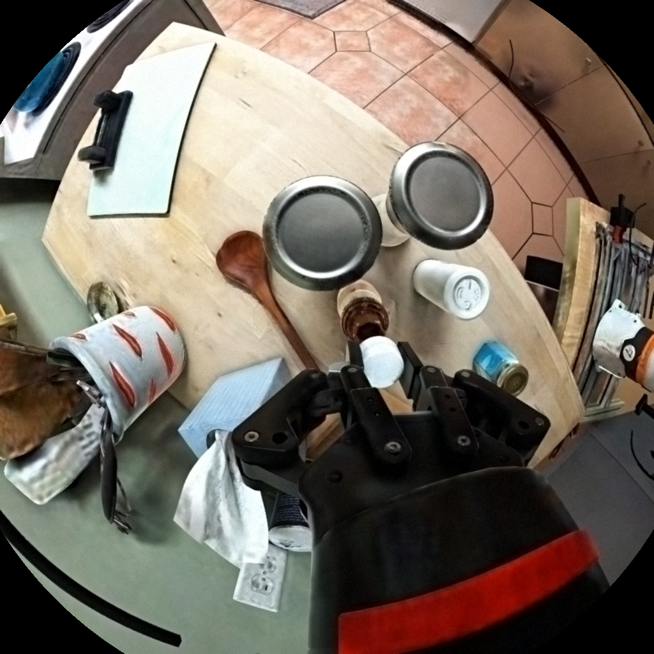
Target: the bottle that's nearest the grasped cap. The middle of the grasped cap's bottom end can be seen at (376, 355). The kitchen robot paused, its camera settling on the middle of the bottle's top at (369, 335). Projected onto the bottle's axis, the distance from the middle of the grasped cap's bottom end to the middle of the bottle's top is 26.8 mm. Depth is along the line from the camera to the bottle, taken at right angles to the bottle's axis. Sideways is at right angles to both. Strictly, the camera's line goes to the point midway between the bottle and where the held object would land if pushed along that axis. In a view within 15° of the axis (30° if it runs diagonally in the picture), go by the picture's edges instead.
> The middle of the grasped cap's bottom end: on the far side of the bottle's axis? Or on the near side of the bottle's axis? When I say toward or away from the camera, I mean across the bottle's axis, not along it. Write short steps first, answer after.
Leading end at (376, 355), bottle at (369, 335)
Gap along the axis ≈ 26.8 mm
Pushed straight on, it lands at (372, 341)
Its miss has a component of 6.4 px to the far side
Scale that way ≈ 1.23 px/mm
Offset = 6.4 / 1.23 = 5.2 mm
Final answer: Far side

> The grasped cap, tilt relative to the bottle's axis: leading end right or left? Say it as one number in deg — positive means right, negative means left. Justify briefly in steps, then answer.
Leading end at (376, 355)
20 mm back along its center line: (382, 371)
If it were straight, that would be at (381, 369)
The difference has a component of 0.5 px right
At about 1.66 px/mm, that's 0.5 / 1.66 = 0.3 mm
Its back end leans asin(0.3 / 20) = 1° that way, so its leading end points left
Final answer: -1

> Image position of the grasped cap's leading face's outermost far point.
(382, 373)

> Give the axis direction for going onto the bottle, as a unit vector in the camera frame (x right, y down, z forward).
[0.04, -0.30, 0.95]

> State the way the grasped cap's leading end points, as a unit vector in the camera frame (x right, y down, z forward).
[0.00, -0.37, 0.93]

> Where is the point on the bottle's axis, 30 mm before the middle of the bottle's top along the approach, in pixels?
(374, 351)
